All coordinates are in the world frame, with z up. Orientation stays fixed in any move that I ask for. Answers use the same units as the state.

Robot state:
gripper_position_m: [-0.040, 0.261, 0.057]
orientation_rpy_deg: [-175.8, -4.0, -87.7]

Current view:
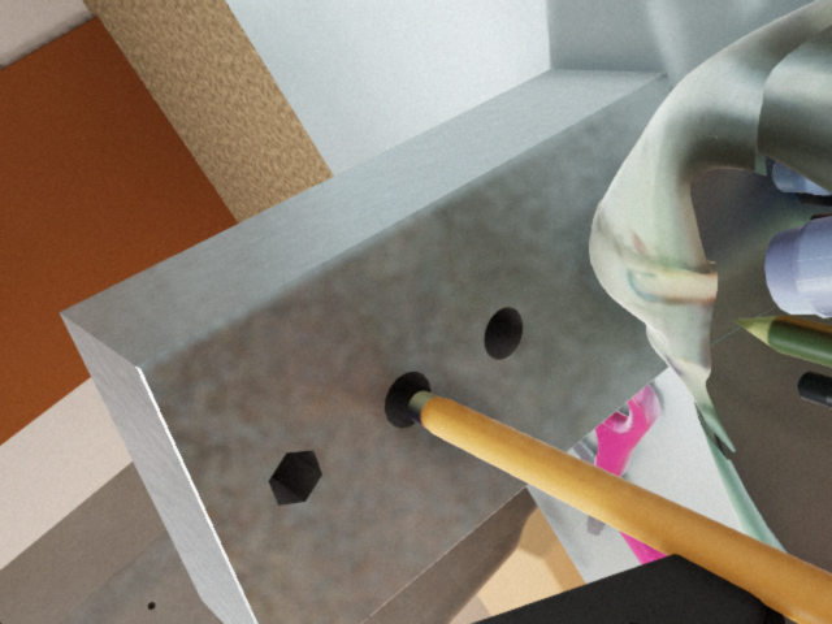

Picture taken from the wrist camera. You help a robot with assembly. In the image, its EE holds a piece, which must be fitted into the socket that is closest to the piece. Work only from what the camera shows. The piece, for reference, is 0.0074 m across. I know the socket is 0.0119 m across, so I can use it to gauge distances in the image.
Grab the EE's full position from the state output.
[-0.040, 0.261, 0.057]
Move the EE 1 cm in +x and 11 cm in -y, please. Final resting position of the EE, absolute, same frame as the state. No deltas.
[-0.030, 0.151, 0.057]
